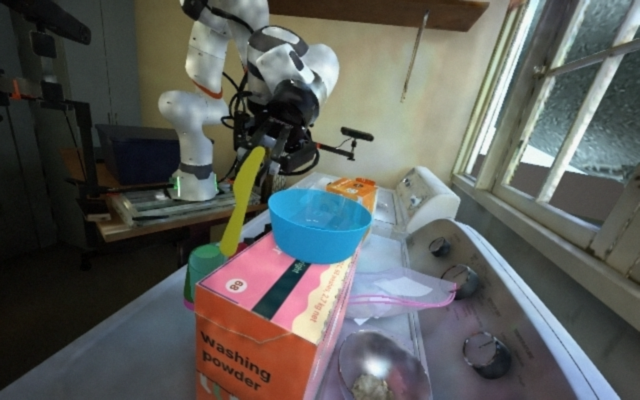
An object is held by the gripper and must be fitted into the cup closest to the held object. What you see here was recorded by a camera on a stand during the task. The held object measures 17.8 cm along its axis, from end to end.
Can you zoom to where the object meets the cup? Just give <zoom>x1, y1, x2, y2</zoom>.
<zoom>160, 180, 290, 310</zoom>
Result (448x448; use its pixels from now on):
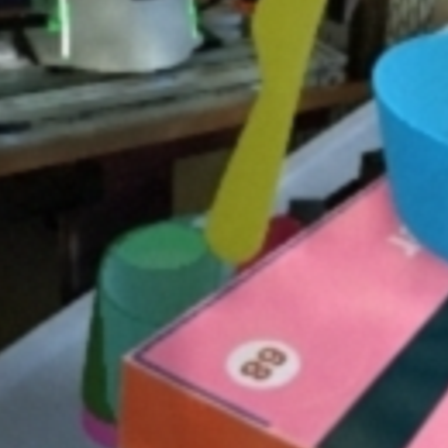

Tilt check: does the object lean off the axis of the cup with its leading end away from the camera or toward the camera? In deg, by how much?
away, 7.7 degrees

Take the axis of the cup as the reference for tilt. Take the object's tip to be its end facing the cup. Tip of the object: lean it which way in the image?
Right

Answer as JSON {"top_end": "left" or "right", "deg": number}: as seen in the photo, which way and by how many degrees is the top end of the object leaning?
{"top_end": "right", "deg": 9.1}

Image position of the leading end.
(230, 262)

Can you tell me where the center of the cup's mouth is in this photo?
(211, 266)

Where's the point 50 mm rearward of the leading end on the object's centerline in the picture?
(256, 170)

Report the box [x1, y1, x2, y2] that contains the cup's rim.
[103, 216, 310, 327]

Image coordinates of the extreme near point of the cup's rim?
(207, 327)

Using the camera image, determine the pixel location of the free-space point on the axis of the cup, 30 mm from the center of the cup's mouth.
(214, 206)

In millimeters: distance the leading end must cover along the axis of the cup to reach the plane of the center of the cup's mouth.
2.0 mm

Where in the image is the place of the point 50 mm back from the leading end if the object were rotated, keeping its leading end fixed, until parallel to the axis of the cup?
(236, 160)

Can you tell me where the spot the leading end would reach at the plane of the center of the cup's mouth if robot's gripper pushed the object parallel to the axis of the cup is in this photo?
(230, 266)
